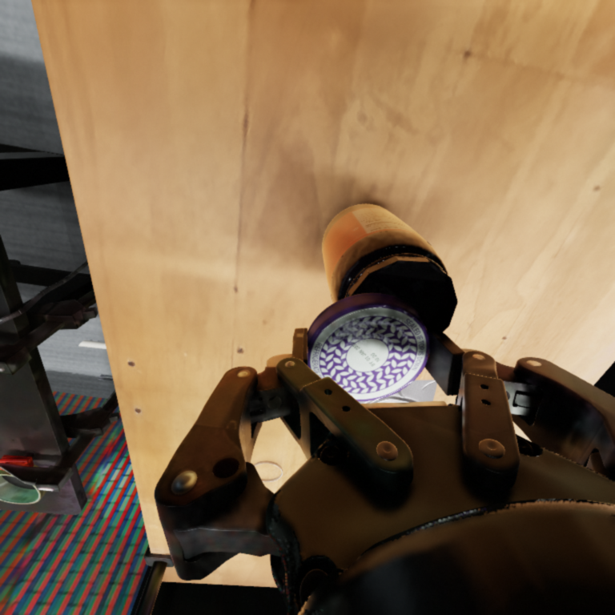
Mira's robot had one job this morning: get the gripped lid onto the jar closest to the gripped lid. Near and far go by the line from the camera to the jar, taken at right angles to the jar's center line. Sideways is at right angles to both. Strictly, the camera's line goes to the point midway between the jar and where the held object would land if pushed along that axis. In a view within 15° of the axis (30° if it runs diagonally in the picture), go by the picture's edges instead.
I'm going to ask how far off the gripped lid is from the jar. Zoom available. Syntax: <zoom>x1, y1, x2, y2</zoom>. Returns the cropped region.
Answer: <zoom>220, 210, 490, 480</zoom>
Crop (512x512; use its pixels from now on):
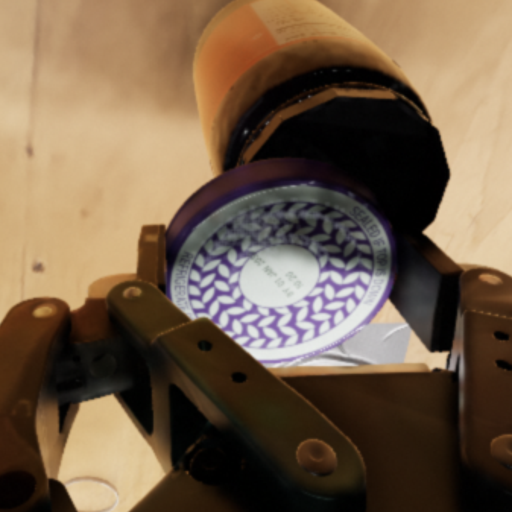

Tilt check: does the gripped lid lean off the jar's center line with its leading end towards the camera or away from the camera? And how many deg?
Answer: towards, 1 degree

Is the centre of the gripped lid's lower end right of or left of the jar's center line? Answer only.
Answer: left

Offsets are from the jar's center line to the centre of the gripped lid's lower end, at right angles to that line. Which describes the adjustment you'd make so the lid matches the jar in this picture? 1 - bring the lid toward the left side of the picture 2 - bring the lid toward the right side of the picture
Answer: 2

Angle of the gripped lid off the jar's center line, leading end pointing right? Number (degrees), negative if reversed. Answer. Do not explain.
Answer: -1

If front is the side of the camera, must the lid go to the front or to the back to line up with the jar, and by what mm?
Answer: To the front, 7.5 mm.

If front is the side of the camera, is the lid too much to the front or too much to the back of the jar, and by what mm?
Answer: Too much to the back, 7.5 mm.

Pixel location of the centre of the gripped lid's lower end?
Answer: x=273, y=258

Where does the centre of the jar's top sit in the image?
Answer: x=343, y=193

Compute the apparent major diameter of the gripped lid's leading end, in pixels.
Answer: 232 px

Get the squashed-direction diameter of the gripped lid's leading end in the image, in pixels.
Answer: 181 px

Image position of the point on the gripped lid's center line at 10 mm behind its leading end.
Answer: x=280, y=280

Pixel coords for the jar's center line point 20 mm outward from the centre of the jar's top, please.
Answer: x=366, y=232

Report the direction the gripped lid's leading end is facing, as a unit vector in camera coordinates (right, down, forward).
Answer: [-0.03, -0.49, 0.87]

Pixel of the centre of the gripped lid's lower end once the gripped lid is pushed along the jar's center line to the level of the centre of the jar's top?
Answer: x=269, y=245

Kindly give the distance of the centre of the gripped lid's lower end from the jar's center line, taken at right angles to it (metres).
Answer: 0.0268 m
